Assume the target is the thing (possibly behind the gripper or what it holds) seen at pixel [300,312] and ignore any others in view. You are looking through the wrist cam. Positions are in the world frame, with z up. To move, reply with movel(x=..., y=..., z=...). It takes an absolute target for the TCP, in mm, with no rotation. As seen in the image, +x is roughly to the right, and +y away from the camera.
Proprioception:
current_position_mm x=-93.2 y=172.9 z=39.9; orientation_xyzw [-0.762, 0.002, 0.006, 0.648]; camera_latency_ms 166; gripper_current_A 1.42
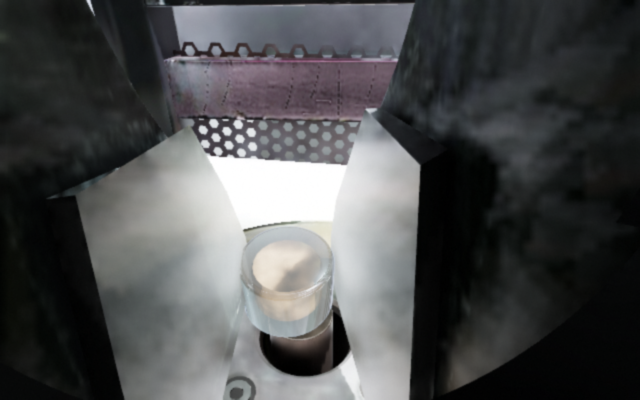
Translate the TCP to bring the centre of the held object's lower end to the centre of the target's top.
movel(x=-90.1, y=171.1, z=35.6)

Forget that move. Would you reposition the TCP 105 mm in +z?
movel(x=-93.2, y=172.9, z=144.9)
